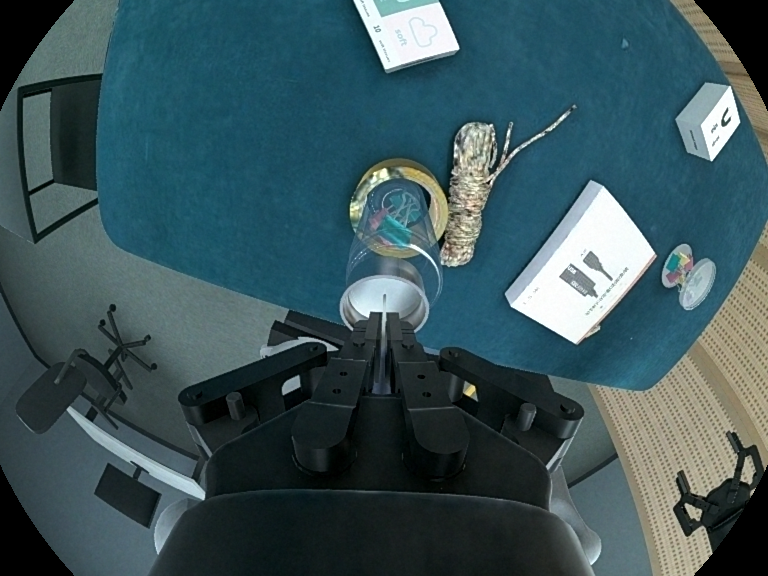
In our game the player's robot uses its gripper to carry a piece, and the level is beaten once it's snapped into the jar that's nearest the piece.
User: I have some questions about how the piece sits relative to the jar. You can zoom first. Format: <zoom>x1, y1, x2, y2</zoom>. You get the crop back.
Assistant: <zoom>280, 200, 490, 410</zoom>
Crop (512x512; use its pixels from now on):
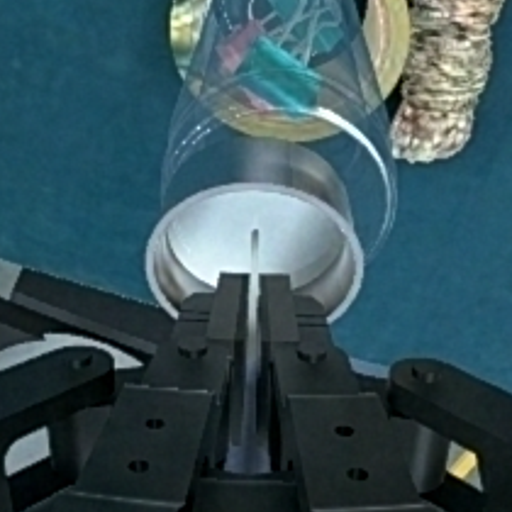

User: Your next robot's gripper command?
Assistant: Swing the piece's rear end 5° closer to the camera, pivoting on its leading end. Move the piece 5.6 mm right. Then push it straight in.

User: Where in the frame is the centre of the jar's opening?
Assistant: (278, 208)

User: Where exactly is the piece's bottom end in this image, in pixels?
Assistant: (256, 214)

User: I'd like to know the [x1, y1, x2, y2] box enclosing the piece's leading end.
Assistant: [163, 135, 349, 281]

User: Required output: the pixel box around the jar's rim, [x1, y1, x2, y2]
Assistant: [173, 112, 383, 290]

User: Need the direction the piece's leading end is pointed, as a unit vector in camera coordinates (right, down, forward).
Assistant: [0.02, -0.62, 0.78]

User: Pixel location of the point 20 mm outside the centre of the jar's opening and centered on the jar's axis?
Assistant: (277, 254)

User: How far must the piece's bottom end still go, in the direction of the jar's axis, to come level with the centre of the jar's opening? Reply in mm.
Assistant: 2.7 mm

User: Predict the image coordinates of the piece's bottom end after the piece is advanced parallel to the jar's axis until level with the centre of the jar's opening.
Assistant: (256, 208)

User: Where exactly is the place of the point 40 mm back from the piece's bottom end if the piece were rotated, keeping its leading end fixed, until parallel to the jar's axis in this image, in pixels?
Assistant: (248, 320)
